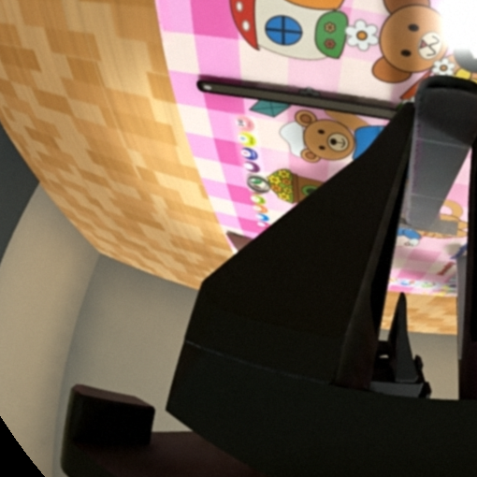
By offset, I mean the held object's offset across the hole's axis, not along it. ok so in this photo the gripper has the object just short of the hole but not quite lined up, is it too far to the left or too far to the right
too far to the right
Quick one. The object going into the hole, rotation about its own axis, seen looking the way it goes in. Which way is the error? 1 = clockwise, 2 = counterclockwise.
1
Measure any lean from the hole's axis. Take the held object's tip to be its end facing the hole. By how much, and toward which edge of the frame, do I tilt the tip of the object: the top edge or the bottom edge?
11° toward the top edge
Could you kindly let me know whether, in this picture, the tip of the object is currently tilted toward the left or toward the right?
The tip is tilted toward the right.
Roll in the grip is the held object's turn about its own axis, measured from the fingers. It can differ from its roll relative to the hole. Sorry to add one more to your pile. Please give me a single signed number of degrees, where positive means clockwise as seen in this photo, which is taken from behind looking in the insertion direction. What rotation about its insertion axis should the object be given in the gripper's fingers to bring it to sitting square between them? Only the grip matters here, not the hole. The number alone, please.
-5
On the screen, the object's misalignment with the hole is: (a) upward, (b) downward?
(b) downward
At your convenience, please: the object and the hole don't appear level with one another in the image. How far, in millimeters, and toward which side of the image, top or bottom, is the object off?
Toward the bottom, 1.3 mm
